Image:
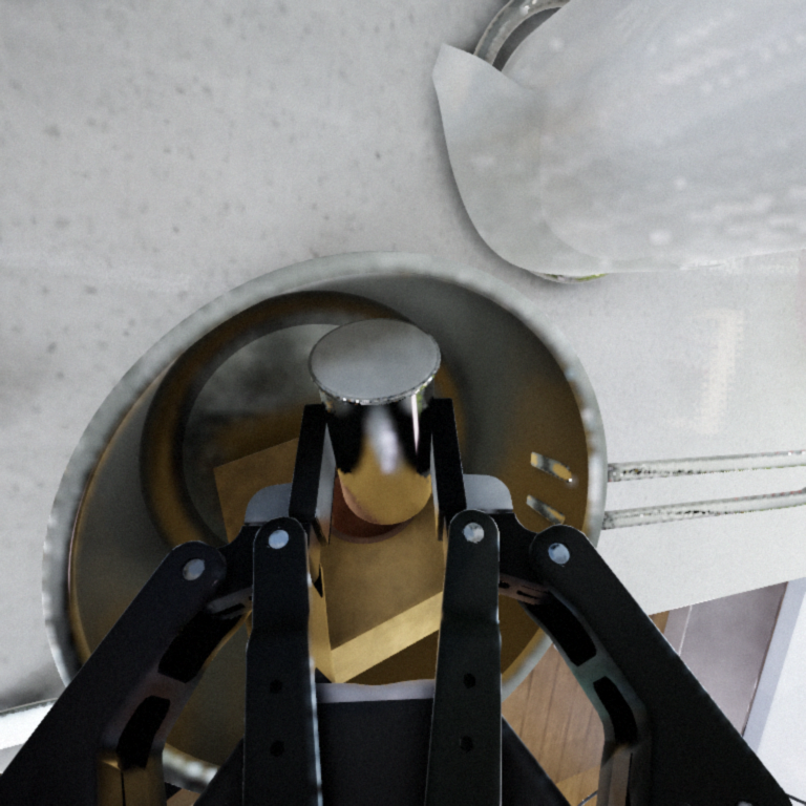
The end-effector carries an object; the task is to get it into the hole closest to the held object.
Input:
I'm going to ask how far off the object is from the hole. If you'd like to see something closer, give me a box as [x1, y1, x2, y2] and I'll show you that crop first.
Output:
[260, 240, 620, 600]
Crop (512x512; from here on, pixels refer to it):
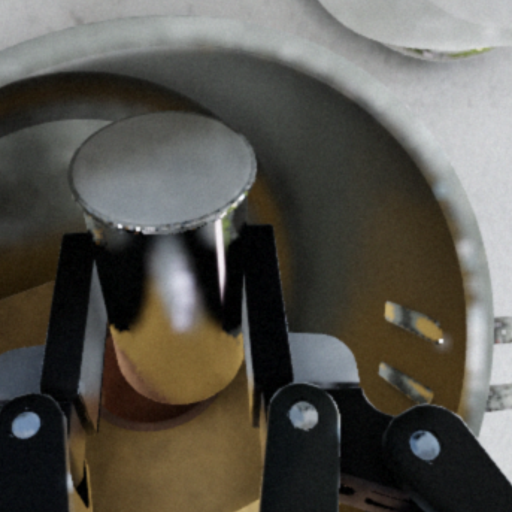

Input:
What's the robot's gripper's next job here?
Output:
Tilt the object's tail end 4° further from the camera, pivoting on its leading end. Move the object 0.74 cm to the left. Then guide it straight in.

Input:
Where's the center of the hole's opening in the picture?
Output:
(154, 366)

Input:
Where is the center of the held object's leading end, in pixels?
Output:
(180, 349)

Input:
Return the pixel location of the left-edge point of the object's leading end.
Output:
(118, 359)

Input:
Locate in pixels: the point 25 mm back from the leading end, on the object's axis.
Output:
(174, 285)

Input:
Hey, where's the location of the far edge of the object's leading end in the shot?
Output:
(172, 301)

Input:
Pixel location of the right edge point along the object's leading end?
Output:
(242, 339)

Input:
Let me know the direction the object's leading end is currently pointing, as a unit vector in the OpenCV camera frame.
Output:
[0.03, 0.71, 0.70]

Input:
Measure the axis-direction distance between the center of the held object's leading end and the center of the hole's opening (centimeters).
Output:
0.50

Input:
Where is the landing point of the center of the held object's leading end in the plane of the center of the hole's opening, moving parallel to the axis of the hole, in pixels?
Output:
(182, 361)
